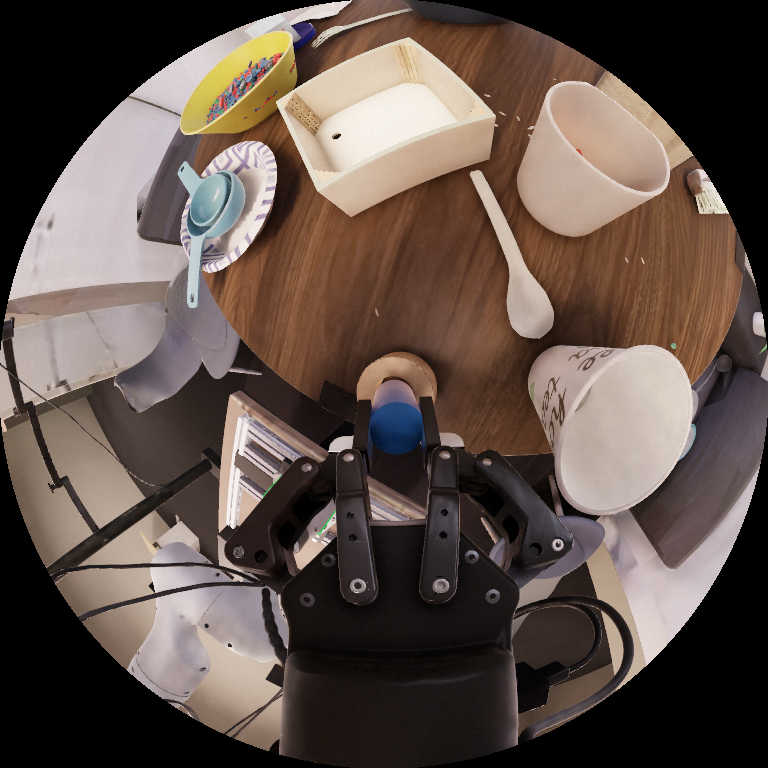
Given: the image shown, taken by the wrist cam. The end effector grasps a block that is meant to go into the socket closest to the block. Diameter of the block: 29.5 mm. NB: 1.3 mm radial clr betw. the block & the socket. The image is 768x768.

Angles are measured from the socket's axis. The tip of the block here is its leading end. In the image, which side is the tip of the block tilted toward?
Left
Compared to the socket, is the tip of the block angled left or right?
Left.
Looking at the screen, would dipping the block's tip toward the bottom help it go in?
No
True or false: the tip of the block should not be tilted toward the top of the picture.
False
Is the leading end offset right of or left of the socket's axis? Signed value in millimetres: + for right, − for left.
1.7
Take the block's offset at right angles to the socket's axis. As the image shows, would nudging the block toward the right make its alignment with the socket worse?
Yes
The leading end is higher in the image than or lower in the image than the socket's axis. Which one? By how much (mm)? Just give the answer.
higher, 0.1 mm
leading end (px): [394, 399]
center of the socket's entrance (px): [393, 396]
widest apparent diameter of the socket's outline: 42 px
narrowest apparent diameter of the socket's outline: 39 px
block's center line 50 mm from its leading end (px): [396, 423]
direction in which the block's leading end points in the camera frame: [0.01, -0.21, 0.98]
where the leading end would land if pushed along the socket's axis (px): [396, 396]
